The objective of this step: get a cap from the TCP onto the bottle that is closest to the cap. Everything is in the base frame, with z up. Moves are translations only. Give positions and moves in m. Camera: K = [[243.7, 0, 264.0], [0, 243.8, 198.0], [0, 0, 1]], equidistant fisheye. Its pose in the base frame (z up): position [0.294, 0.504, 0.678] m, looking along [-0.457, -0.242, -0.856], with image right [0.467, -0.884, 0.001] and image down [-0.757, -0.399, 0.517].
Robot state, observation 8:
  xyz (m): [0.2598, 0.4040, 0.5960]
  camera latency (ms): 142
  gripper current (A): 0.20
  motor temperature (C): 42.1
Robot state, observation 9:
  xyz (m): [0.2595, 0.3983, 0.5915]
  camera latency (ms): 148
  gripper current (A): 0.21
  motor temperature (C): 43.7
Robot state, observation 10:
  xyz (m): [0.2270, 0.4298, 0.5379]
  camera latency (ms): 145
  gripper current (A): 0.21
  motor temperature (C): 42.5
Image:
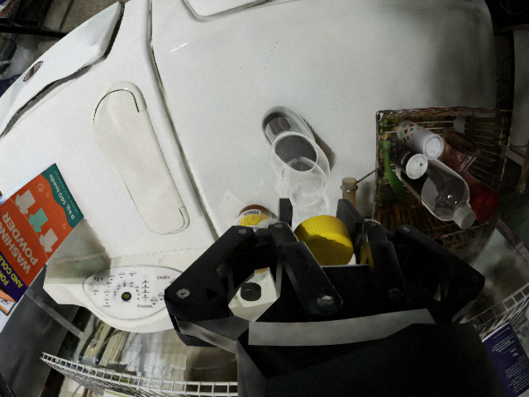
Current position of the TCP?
[0.2270, 0.4298, 0.5379]
